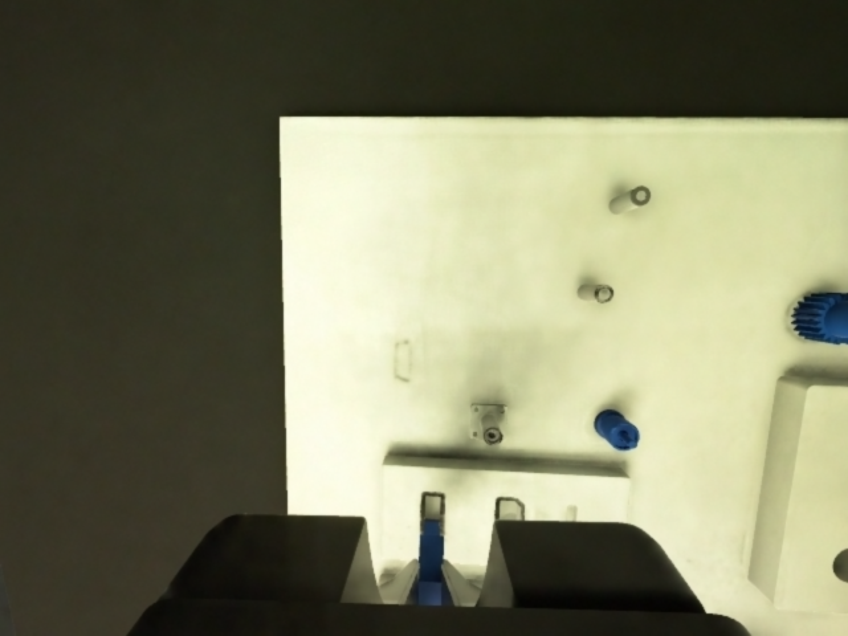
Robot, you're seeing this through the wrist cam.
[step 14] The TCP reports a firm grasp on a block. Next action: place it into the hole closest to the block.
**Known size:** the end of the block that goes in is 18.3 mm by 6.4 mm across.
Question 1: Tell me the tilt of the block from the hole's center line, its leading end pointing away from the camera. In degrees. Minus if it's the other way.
1

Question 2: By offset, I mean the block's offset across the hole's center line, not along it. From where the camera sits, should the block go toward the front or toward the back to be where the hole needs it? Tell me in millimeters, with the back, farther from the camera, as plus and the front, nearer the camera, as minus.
+2 mm

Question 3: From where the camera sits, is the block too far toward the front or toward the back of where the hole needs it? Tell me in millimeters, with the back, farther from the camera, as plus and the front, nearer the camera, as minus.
-2 mm

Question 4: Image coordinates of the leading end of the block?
(431, 539)

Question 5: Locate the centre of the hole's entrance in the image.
(432, 514)

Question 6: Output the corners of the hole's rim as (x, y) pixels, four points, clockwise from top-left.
(425, 495), (440, 496), (439, 533), (424, 532)

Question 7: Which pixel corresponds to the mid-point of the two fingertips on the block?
(428, 569)

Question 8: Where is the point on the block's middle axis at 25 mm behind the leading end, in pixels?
(429, 591)

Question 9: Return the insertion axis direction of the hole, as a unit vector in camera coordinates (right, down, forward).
[0.05, -0.11, 0.99]

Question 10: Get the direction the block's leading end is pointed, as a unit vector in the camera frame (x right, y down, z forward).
[0.04, -0.09, 1.00]
